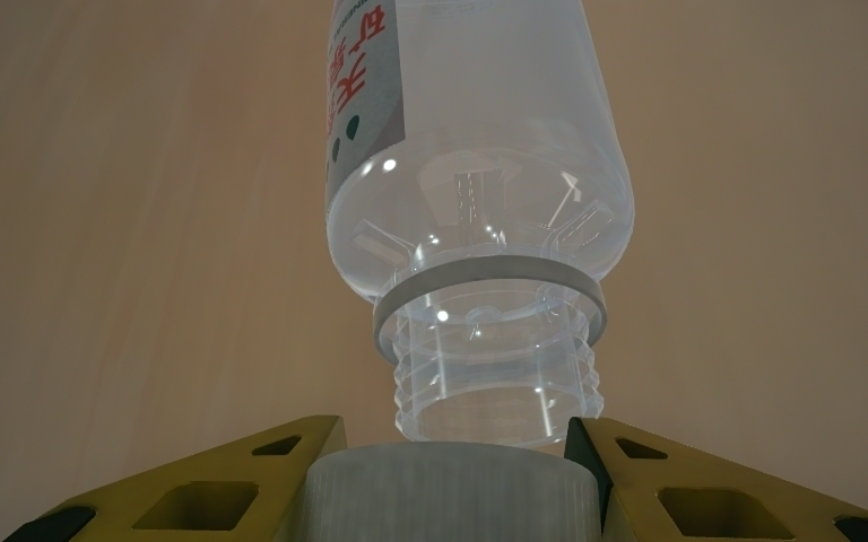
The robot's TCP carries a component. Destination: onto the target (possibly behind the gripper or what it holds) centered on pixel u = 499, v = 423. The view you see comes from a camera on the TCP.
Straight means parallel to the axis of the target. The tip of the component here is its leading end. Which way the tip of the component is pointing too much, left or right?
It points too much to the right.
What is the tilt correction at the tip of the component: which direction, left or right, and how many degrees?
Left, 5°
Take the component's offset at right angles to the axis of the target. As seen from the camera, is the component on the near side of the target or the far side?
near
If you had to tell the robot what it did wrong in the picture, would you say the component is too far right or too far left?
I'd say it's too far left.
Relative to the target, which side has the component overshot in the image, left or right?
Left
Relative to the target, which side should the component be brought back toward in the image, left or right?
Right
